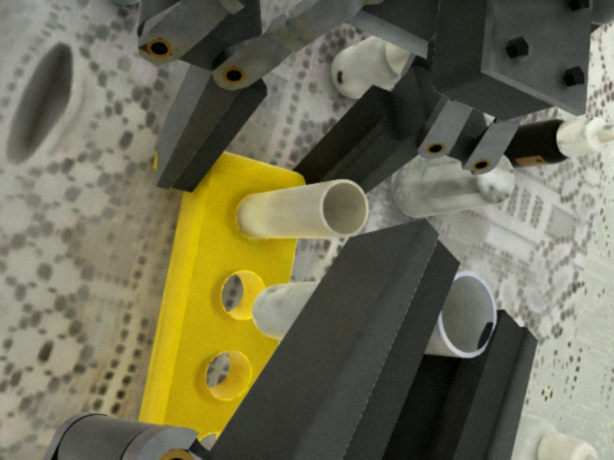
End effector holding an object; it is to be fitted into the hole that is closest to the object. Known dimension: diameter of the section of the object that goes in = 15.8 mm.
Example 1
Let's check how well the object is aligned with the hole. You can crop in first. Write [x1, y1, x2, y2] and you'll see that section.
[150, 230, 340, 420]
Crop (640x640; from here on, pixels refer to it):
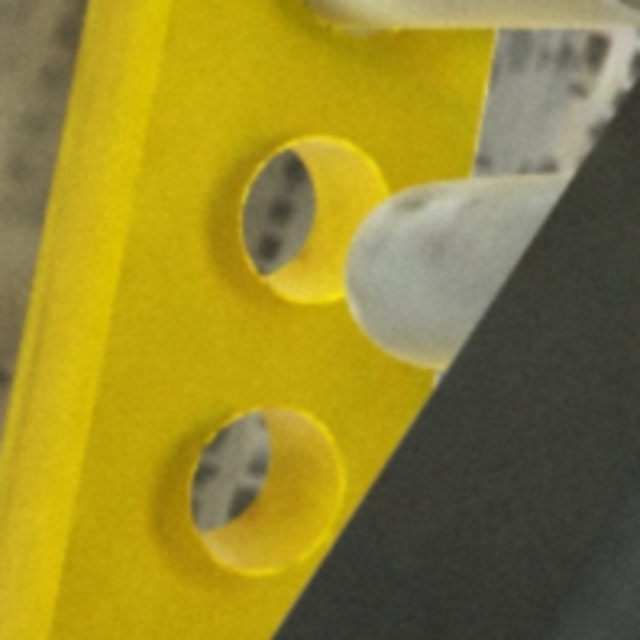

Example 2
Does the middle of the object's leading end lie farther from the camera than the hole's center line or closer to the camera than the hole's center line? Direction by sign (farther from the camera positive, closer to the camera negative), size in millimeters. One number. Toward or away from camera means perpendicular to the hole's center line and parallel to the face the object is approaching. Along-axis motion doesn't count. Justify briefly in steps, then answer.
Leading end at [402, 274], hole at [317, 220]
Gap along the axis ≈ 30.0 mm
Pushed straight in, it lands at [266, 243]
Its miss has a component of 44.9 px closer to the camera
Scale that way ≈ 9.09 px/mm
Offset = 44.9 / 9.09 = 4.9 mm
Answer: -4.9

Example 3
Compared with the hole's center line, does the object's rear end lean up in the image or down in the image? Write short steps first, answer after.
Leading end at [402, 274]
10 mm back along its center line: [463, 275]
If it were straight, that would be at [456, 287]
The difference has a component of 12.8 px up in the image
At about 12.09 px/mm, that's 12.8 / 12.09 = 1.1 mm
Its rear end leans asin(1.1 / 10) = 6° that way, so its leading end points down in the image
Answer: up

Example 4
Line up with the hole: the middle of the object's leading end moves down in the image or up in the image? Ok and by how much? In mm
up, 3.3 mm

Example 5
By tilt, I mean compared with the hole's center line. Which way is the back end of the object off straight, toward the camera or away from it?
Away from the camera, by 3°.
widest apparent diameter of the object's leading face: 152 px
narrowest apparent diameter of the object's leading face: 129 px
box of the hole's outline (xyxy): [243, 140, 388, 298]
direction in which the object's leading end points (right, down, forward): [-0.56, 0.10, 0.82]
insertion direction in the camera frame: [-0.51, 0.01, 0.86]
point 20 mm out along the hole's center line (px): [407, 237]
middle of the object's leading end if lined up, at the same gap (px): [458, 247]
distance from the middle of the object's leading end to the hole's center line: 6.0 mm
